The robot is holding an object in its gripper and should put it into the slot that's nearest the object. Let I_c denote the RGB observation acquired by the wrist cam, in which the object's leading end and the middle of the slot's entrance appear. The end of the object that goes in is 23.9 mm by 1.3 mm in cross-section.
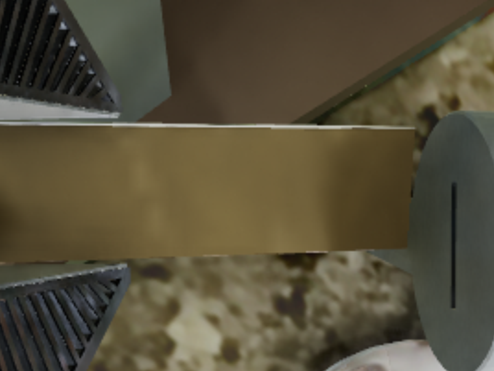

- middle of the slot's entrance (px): (453, 245)
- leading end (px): (410, 188)
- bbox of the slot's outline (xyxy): [450, 182, 456, 310]
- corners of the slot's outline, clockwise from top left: (451, 182), (456, 182), (455, 310), (450, 308)
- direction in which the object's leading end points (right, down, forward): [0.91, -0.04, 0.42]
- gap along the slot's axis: 9.5 mm
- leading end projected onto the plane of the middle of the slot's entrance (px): (457, 188)

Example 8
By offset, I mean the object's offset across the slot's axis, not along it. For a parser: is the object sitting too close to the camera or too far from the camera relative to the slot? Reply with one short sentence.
It is too close to the camera.

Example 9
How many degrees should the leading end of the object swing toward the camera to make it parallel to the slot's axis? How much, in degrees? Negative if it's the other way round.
0

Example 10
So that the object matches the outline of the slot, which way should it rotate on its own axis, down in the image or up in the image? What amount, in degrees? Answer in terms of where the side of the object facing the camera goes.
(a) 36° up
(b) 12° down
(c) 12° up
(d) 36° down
c

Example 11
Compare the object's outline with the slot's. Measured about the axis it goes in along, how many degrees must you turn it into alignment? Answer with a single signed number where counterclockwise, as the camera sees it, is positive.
+12 degrees

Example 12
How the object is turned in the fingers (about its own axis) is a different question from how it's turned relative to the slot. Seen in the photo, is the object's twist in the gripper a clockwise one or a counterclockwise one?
It's a clockwise twist.

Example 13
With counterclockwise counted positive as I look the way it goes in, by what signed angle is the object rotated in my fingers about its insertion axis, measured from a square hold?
-14°
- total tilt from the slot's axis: 1°
